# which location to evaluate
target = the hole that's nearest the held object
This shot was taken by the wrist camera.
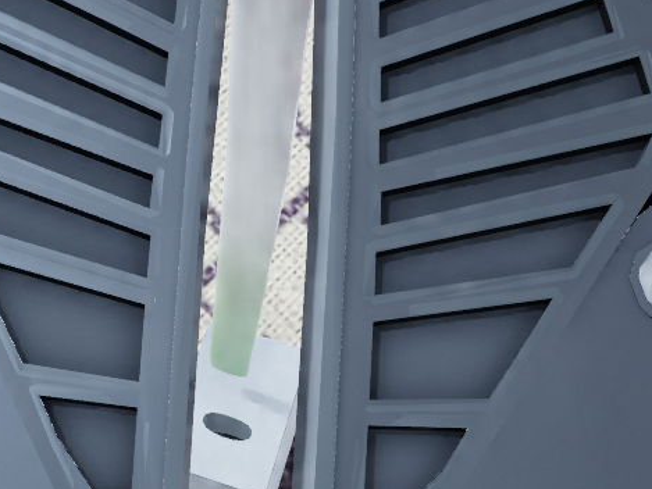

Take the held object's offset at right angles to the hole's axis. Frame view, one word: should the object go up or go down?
down

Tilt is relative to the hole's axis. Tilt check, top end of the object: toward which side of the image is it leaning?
Right

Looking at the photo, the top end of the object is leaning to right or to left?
right

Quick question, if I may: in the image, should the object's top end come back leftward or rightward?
It should come back 4° leftward.

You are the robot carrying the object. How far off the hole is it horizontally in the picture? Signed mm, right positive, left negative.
+0.8 mm

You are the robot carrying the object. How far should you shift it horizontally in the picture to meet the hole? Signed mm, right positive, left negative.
-0.8 mm

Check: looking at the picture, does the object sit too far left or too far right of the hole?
Too far right
